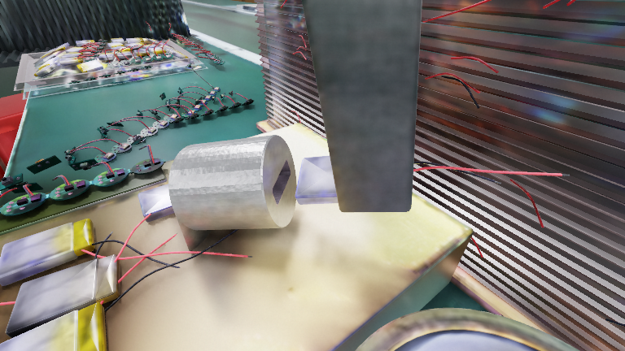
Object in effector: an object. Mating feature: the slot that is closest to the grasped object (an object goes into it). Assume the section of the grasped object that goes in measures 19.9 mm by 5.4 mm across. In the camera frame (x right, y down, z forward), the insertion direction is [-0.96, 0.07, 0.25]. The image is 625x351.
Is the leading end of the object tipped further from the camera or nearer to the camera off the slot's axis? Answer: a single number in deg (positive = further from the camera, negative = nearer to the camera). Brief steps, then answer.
If it were straight, the object would be seen about 73° from end-on
It's seen about 72° from end-on
Its tail end leans 73 - 72 = 1° nearer to the camera, so its leading end points further from the camera
Answer: 1
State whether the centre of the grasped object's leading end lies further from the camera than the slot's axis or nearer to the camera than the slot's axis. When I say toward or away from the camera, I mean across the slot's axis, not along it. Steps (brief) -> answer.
Leading end at [300, 180], slot at [282, 181]
Gap along the axis ≈ 8.2 mm
Pushed straight in, it lands at [279, 181]
Its miss has a component of 2.5 px nearer to the camera
Scale that way ≈ 0.93 px/mm
Offset = 2.5 / 0.93 = 2.7 mm
Answer: Nearer
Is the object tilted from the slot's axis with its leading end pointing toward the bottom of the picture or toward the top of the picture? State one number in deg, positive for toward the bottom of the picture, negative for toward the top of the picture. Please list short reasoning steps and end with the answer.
Leading end at [300, 180]
50 mm back along its center line: [442, 171]
If it were straight, that would be at [442, 169]
The difference has a component of 1.3 px toward the bottom of the picture
At about 2.99 px/mm, that's 1.3 / 2.99 = 0.4 mm
Its tail end leans asin(0.4 / 50) = 0° that way
Answer: 0
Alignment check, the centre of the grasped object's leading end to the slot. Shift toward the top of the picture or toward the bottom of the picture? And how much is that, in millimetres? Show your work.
Leading end at [300, 180], slot at [282, 181]
Gap along the axis ≈ 8.2 mm
Pushed straight in, it lands at [279, 181]
Its miss has a component of 0.4 px toward the bottom of the picture
Scale that way ≈ 2.54 px/mm
Offset = 0.4 / 2.54 = 0.2 mm
Answer: Up, 0.2 mm
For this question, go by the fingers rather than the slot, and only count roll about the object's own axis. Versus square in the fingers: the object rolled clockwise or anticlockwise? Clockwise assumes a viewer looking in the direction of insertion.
Anticlockwise
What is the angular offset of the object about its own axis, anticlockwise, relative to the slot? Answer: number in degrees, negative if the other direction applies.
16
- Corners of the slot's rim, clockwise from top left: [286, 158], [291, 173], [277, 206], [271, 190]
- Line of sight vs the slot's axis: 69°
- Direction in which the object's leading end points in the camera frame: [-0.96, 0.06, 0.26]
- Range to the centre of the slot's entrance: 11.0 cm
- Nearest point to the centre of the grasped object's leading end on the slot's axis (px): [302, 179]
